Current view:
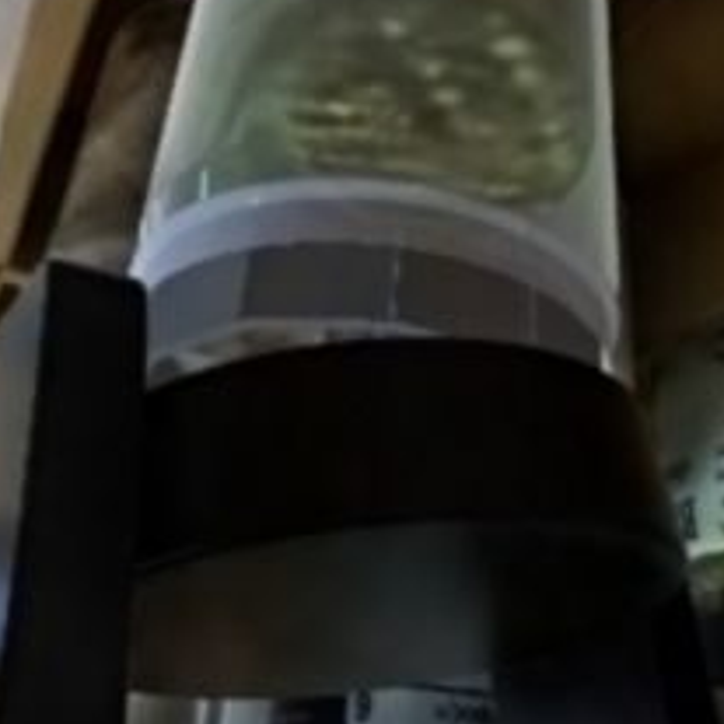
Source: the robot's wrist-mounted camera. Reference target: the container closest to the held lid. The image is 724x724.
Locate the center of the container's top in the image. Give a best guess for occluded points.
(358, 438)
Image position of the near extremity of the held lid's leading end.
(363, 331)
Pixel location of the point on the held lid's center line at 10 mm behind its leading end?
(364, 600)
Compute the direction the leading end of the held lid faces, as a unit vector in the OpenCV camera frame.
[-0.11, -0.85, 0.51]
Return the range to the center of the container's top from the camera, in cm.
9.0 cm
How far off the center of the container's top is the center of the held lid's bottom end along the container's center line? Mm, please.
6.0 mm
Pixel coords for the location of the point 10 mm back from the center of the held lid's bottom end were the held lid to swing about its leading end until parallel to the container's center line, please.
(338, 601)
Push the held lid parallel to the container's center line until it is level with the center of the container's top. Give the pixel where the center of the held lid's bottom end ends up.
(357, 422)
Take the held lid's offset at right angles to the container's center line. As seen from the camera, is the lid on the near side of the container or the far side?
near
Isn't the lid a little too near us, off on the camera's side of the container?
Yes
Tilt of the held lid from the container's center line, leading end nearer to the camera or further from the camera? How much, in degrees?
further, 2°
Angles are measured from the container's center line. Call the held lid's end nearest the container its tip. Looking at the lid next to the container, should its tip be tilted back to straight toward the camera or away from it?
Its tip should be tilted back toward the camera.
